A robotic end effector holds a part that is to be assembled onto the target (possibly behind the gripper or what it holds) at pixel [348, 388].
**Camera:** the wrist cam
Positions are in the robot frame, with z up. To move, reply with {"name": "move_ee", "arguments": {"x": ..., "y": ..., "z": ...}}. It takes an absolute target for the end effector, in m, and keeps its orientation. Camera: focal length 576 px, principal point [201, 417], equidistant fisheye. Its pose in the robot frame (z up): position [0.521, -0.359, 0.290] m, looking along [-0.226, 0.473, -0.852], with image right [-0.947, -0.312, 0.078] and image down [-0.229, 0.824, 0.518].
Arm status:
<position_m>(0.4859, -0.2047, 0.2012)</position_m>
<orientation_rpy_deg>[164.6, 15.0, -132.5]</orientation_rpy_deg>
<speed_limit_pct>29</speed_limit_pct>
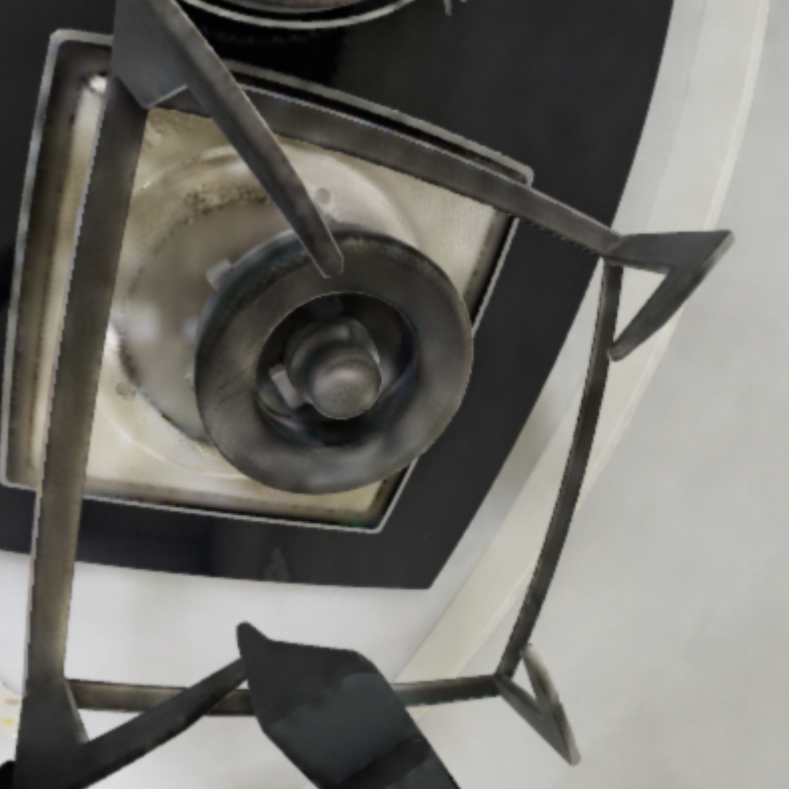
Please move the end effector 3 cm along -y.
{"name": "move_ee", "arguments": {"x": 0.4859, "y": -0.2347, "z": 0.2012}}
